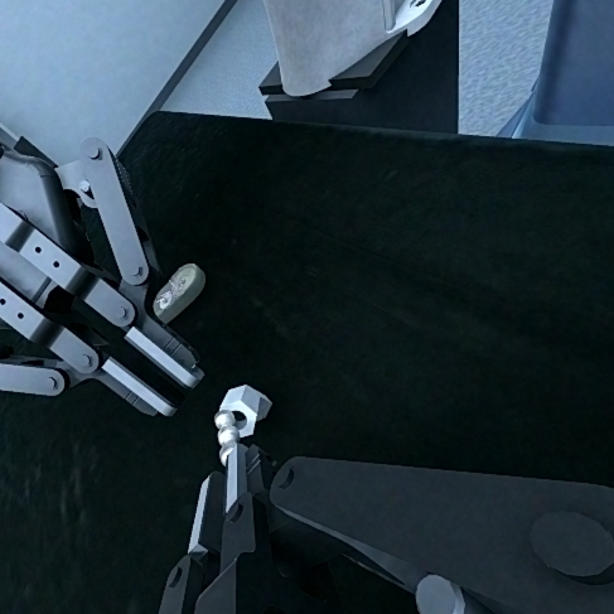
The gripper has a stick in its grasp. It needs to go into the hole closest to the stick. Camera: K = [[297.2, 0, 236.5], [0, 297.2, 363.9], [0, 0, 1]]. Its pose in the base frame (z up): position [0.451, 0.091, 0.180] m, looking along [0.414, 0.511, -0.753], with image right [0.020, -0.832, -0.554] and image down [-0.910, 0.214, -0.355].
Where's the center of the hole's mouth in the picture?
(236, 420)
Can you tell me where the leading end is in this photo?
(224, 417)
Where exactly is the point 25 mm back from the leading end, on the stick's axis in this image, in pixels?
(231, 445)
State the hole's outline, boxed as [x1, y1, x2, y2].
[226, 410, 247, 430]
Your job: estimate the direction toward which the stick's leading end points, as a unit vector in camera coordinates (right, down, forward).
[-0.17, -0.35, 0.92]
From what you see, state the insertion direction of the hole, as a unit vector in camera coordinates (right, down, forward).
[0.12, -0.20, 0.97]
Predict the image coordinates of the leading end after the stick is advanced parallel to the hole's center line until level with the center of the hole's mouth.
(224, 416)
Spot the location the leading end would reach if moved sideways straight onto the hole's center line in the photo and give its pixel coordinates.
(236, 421)
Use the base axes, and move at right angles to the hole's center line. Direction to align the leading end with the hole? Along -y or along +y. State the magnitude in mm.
-y, 5.2 mm
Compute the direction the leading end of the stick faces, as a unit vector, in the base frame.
[0.70, 0.54, -0.48]
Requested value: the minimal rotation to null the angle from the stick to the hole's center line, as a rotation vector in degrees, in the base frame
[-13, 13, -4]
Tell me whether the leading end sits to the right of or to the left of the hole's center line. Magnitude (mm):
Left, 6.9 mm
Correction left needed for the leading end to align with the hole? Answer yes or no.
No
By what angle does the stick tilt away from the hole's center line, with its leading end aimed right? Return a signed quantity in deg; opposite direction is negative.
-19
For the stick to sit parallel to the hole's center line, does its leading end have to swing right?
Yes
